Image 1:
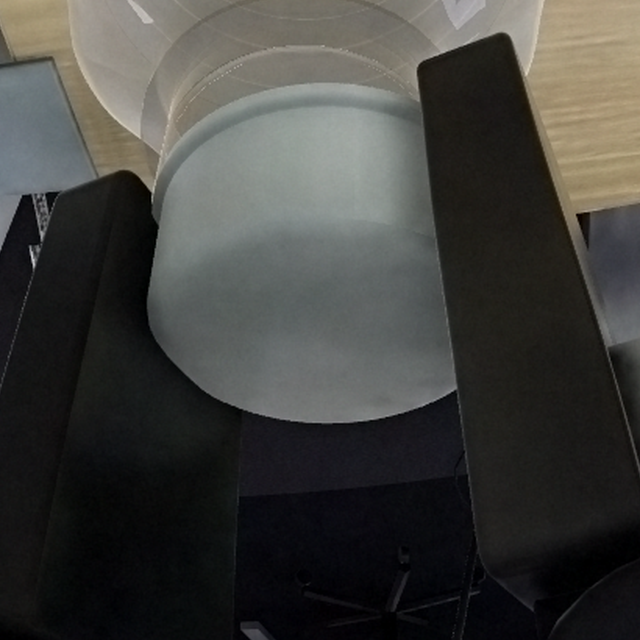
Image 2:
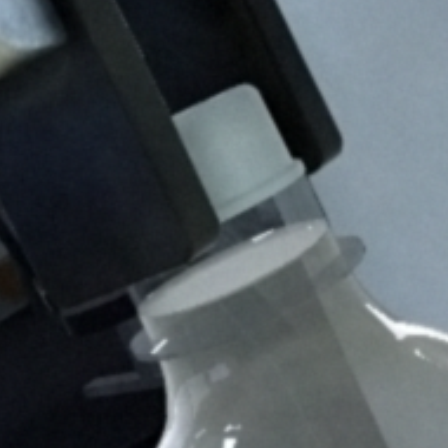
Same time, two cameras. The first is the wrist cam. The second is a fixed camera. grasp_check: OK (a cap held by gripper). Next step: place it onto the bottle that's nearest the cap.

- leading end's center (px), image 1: (327, 220)
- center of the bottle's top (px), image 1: (304, 167)
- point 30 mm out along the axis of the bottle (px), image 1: (307, 466)
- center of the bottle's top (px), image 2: (232, 267)
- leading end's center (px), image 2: (195, 222)
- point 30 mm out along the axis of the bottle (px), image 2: (124, 38)
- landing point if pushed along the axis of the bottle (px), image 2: (220, 274)
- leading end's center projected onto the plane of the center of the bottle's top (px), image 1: (325, 168)
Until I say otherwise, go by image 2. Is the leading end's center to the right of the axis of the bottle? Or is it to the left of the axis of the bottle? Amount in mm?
1.7 mm left
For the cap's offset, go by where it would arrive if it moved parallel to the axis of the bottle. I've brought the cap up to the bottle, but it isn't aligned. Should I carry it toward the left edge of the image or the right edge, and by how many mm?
The right edge, 1.7 mm
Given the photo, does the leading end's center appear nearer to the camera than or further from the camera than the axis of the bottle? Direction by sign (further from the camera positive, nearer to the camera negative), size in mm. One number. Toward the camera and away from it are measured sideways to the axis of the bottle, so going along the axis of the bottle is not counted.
-0.8
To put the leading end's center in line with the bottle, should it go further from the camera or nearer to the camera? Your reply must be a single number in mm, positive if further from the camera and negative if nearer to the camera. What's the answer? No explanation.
0.8
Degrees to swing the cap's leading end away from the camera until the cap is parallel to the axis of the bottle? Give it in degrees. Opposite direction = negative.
4
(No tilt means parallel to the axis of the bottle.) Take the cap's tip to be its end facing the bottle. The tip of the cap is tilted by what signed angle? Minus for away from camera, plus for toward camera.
+4°
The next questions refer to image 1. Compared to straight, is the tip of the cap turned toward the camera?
Yes
